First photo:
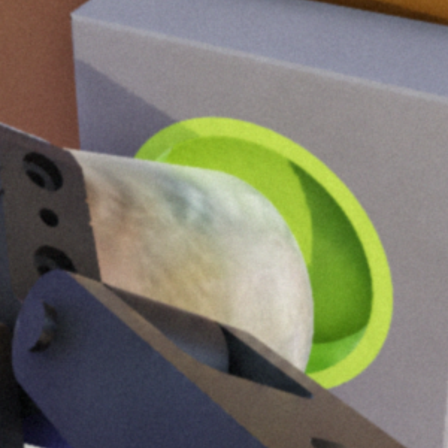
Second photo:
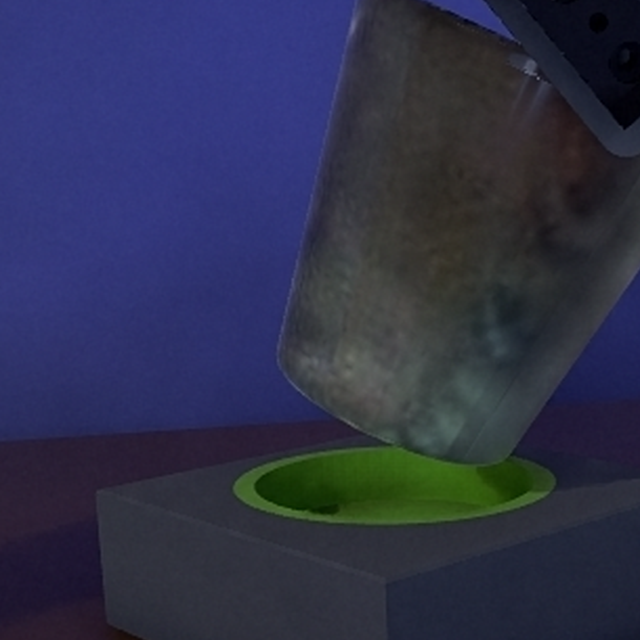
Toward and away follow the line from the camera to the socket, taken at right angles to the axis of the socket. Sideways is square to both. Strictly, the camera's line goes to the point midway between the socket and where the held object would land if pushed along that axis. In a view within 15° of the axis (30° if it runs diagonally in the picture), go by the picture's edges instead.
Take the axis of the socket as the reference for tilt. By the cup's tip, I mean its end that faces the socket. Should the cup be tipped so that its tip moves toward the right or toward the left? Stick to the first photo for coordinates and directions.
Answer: Its tip should move toward the left.
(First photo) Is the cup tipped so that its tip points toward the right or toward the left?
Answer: Its tip points toward the right.
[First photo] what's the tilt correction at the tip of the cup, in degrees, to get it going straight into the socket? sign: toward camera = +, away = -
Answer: +10°
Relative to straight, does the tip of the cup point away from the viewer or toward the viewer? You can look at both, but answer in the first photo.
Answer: away
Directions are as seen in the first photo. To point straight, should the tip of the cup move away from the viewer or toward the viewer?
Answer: toward
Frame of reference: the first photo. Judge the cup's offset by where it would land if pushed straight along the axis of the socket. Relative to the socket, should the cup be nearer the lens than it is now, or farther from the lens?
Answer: Farther
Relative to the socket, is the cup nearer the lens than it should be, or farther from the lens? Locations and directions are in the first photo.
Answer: Nearer
